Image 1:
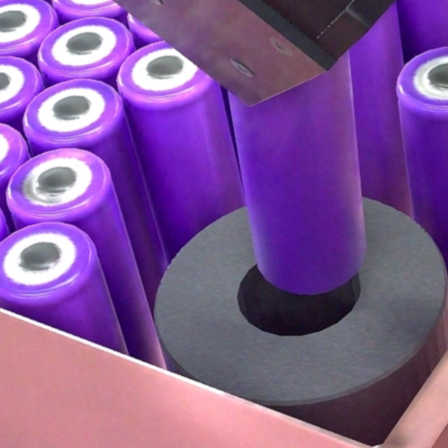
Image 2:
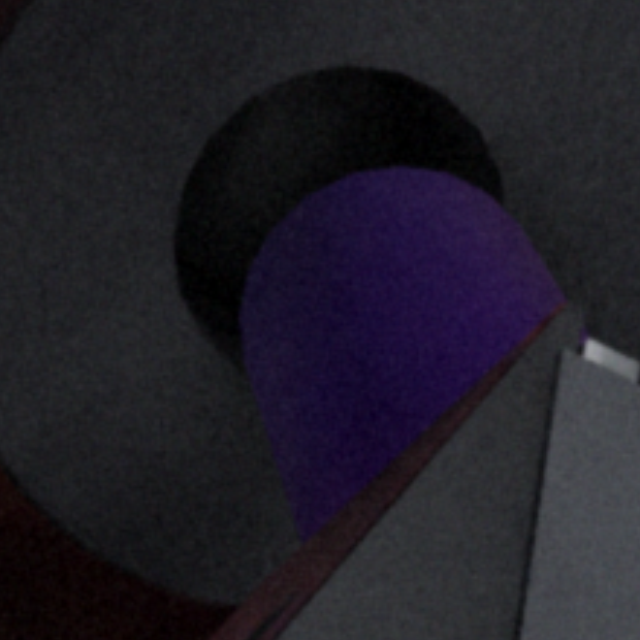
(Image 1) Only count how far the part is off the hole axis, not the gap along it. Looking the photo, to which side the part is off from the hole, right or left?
Right

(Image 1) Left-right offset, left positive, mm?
-3 mm

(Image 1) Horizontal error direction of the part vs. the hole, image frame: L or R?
R

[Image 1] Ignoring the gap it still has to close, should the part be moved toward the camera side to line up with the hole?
Yes

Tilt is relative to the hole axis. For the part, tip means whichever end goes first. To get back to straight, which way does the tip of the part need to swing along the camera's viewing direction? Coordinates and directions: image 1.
Toward the camera

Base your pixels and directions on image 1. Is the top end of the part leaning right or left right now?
Right

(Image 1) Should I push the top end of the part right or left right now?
Left

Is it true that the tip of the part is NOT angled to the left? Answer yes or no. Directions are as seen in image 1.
no
